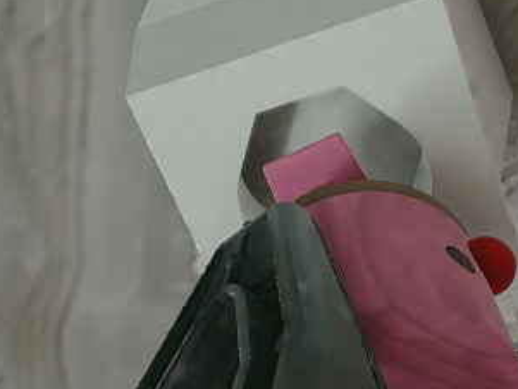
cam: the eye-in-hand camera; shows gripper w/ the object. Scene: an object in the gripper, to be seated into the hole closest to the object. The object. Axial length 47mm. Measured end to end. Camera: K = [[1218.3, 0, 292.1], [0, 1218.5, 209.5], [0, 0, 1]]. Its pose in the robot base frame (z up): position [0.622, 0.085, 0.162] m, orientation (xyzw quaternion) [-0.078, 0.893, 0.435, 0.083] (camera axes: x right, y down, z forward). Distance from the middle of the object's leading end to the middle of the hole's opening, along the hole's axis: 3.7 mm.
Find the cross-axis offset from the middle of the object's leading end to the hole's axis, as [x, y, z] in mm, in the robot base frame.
[1.1, -2.9, -0.8]
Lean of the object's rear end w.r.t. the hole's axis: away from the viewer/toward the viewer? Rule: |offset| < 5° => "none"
none
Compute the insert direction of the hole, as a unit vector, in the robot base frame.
[0.22, 0.33, -0.92]
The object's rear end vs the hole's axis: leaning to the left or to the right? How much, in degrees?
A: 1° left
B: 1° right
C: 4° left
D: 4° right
D
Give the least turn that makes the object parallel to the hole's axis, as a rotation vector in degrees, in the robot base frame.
[-2, 4, 1]
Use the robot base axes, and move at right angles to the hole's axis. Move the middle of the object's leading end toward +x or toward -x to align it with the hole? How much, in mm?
+x, 1.1 mm
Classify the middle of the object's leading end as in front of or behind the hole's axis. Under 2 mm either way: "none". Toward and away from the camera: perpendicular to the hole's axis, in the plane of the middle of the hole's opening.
Behind
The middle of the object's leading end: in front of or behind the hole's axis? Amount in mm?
Behind, 3.1 mm
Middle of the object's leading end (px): (340, 221)
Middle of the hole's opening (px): (334, 190)
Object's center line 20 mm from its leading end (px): (361, 299)
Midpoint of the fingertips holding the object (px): (385, 315)
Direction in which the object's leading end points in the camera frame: [-0.10, -0.52, 0.85]
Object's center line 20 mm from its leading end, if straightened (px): (351, 302)
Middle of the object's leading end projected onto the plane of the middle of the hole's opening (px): (338, 207)
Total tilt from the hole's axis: 4°
